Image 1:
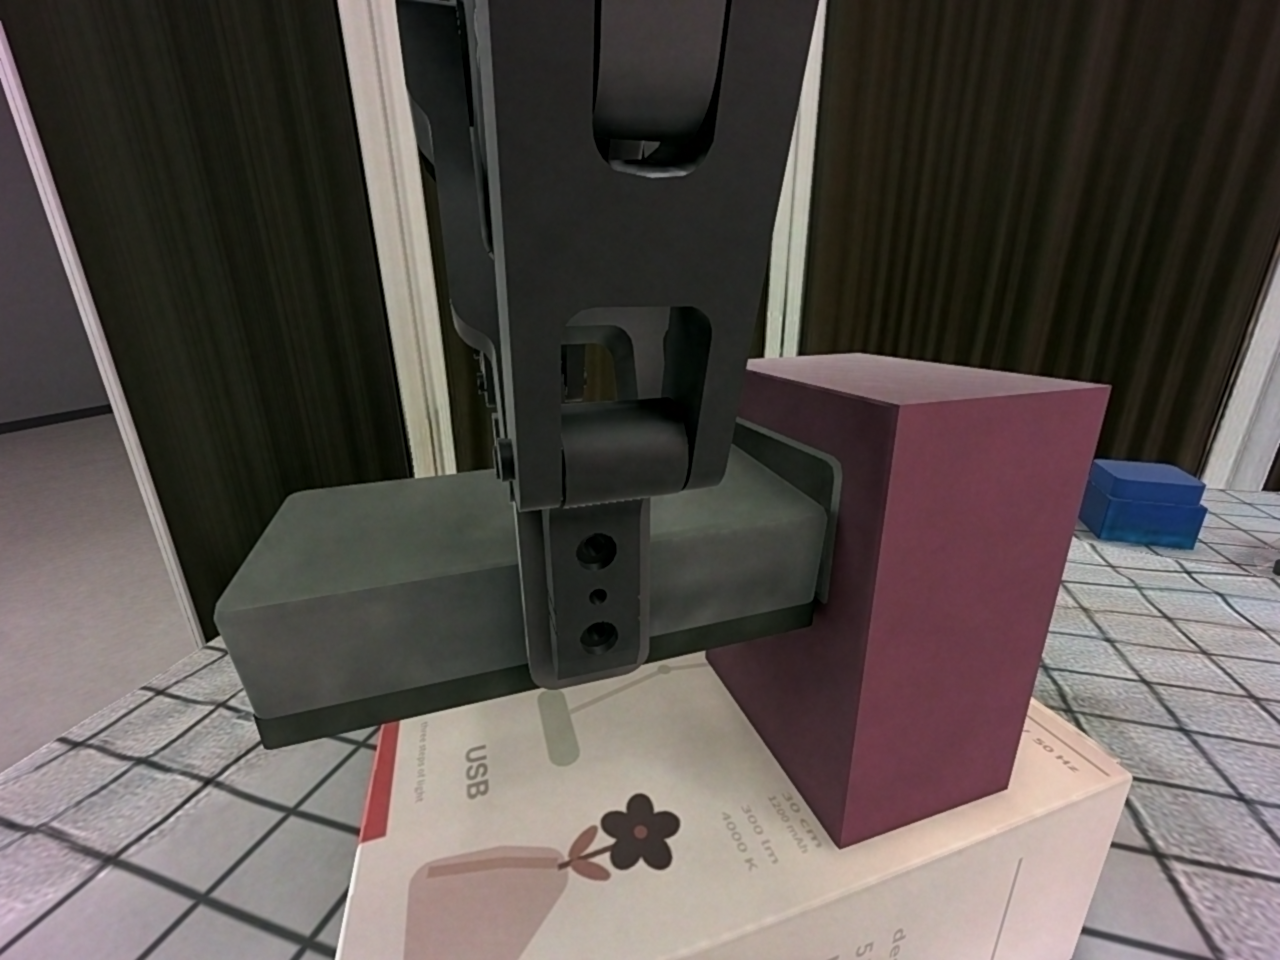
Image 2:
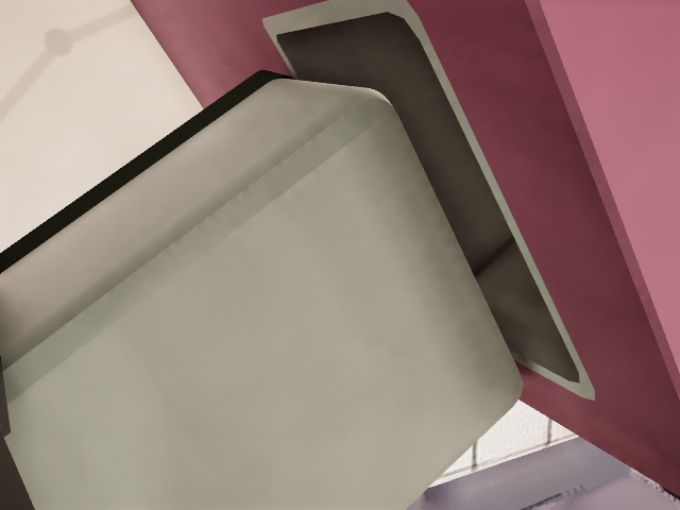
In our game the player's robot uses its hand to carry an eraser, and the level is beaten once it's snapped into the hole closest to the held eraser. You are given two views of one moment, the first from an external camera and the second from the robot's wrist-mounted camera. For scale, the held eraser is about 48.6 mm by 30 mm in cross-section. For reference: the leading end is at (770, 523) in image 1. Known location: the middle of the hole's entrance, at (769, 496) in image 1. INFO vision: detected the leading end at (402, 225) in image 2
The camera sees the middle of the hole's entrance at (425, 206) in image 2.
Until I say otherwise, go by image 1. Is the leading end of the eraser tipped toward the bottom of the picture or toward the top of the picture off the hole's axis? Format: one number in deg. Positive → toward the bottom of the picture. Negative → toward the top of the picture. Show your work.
Leading end at (770, 523)
50 mm back along its center line: (577, 555)
If it were straight, that would be at (577, 553)
The difference has a component of 2.4 px toward the bottom of the picture
At about 4.39 px/mm, that's 2.4 / 4.39 = 0.5 mm
Its tail end leans asin(0.5 / 50) = 1° that way, so its leading end points toward the top of the picture
=> -1
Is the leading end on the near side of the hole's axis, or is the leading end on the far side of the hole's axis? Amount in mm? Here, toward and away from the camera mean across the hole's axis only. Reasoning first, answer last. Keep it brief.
Image 1: leading end at (770, 523), hole at (769, 496)
Image 2: leading end at (402, 225), hole at (425, 206)
Let g be the gap along the axis, d the offset away from image 1's camera, and s the offset downward in image 1
s ≈ 7.0 mm
In image 1 it looks 0.9 mm out along the axis: 0.87 g + 0.49 d - 0.01 s = 0.9
In image 2 it looks 0.0 mm across the axis (down is positive): -1.0 d - 0.08 s = 0.0
Solving: g = 1.4 mm, d = -0.6 mm
=> 0.6 mm to the near side
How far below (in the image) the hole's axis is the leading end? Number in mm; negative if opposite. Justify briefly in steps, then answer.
Leading end at (770, 523), hole at (769, 496)
Gap along the axis ≈ 1.4 mm
Pushed straight in, it lands at (775, 522)
Its miss has a component of 27.5 px toward the bottom of the picture
Scale that way ≈ 3.91 px/mm
Offset = 27.5 / 3.91 = 7.0 mm
=> 7.0
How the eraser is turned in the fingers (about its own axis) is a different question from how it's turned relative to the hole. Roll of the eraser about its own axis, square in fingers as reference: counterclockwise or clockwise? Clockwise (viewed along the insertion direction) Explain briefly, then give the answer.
Across its leading end, its midline runs from (765, 572) to (775, 470)
Square in the fingers, that would run from (766, 573) to (774, 469)
So it's rolled about 2° clockwise
=> clockwise
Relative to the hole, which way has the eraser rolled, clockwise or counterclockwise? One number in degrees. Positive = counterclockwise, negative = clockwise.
-5
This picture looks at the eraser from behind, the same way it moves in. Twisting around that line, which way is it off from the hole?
Clockwise.
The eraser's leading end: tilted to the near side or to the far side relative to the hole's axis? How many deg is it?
1° to the near side
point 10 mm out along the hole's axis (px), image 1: (734, 500)
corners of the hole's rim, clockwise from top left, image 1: (728, 418), (835, 464), (822, 595), (724, 517)
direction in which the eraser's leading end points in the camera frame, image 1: [0.95, -0.13, 0.28]
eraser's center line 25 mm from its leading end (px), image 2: (253, 348)
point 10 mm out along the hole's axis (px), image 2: (364, 256)
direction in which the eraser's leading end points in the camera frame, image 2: [0.76, -0.62, 0.22]
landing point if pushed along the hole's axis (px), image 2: (410, 219)
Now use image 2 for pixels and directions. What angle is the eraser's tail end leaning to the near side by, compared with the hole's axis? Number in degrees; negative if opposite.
-1
